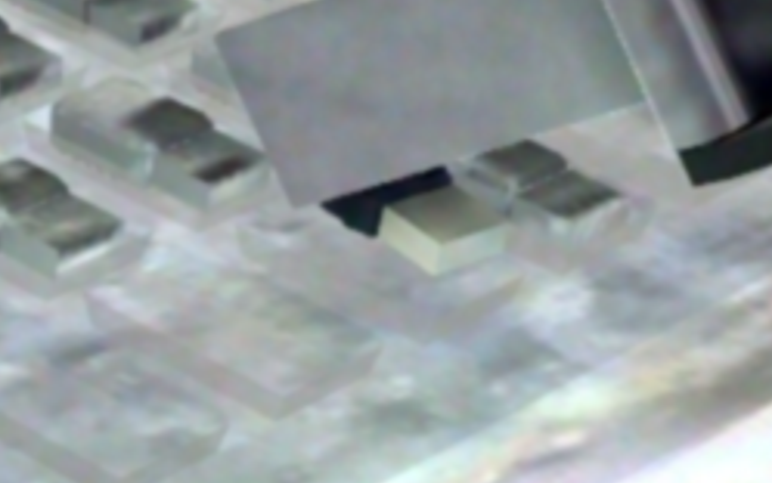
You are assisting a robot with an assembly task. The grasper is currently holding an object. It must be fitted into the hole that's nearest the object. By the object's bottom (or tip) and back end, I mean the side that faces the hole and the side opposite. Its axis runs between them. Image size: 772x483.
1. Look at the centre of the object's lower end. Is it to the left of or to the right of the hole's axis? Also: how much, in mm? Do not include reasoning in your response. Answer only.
0.6 mm right
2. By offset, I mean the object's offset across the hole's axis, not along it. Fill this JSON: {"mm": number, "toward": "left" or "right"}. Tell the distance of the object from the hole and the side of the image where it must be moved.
{"mm": 0.6, "toward": "left"}
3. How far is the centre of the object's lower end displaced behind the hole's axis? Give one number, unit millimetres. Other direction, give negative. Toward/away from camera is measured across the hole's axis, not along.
-7.8
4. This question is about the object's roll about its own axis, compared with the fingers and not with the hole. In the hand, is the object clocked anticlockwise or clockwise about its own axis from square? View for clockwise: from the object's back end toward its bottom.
Clockwise
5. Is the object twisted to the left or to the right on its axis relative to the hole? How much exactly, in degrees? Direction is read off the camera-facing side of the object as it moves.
5 degrees left
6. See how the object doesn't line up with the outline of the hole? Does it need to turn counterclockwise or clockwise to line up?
counterclockwise
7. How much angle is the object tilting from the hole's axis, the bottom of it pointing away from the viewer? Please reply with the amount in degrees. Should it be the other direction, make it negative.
2
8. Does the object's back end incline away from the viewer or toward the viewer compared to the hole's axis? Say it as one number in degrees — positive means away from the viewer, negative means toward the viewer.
-2
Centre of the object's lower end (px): [385, 217]
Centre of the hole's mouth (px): [378, 244]
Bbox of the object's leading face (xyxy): [277, 155, 497, 282]
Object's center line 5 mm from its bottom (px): [393, 183]
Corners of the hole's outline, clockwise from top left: [226, 219], [328, 173], [532, 269], [432, 320]
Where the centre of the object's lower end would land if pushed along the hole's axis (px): [380, 274]
